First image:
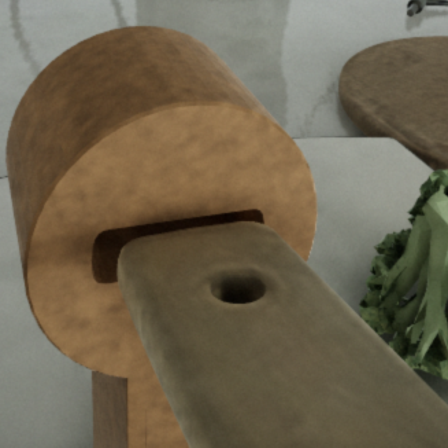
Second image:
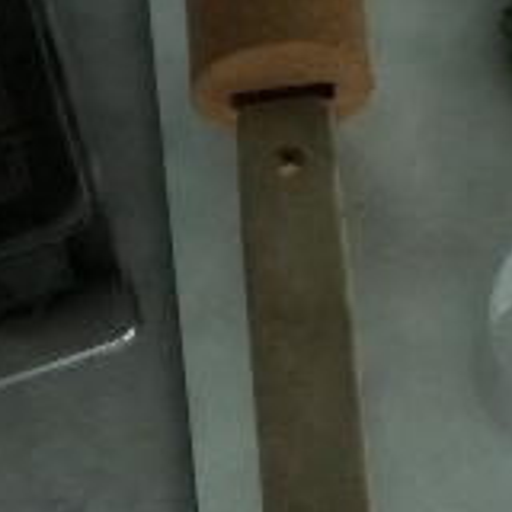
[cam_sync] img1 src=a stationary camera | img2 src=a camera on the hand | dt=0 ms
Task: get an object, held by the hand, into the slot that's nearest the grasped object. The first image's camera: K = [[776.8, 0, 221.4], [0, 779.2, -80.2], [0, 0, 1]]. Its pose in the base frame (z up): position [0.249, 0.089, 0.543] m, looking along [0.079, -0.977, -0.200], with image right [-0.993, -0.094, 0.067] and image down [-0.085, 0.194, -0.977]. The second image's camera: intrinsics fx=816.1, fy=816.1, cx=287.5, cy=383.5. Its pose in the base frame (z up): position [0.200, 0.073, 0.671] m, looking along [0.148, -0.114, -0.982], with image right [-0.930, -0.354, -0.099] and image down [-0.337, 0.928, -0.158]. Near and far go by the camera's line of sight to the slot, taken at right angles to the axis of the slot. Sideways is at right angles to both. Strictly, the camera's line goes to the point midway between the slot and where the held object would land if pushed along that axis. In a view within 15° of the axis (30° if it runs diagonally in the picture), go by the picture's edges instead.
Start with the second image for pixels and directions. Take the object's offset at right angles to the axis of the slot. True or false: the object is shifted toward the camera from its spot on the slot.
True

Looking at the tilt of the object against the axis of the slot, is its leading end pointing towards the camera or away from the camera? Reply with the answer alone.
Away

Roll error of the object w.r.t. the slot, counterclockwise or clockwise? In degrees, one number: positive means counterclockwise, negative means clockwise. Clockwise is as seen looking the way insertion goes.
0

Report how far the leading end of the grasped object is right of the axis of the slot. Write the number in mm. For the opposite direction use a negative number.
0.0
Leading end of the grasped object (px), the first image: [189, 243]
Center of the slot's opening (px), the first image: [181, 245]
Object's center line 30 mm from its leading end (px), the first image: [268, 354]
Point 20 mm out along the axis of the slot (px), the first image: [222, 331]
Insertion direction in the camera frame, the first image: [-0.33, -0.21, 0.92]
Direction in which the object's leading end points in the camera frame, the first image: [-0.35, -0.06, 0.93]
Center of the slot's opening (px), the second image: [282, 96]
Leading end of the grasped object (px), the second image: [282, 104]
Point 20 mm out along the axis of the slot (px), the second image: [287, 165]
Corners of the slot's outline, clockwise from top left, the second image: [226, 94], [334, 81], [336, 99], [232, 111]
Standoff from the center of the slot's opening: 3.7 mm
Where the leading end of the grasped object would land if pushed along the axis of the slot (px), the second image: [281, 91]
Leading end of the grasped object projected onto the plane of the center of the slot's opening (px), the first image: [183, 230]
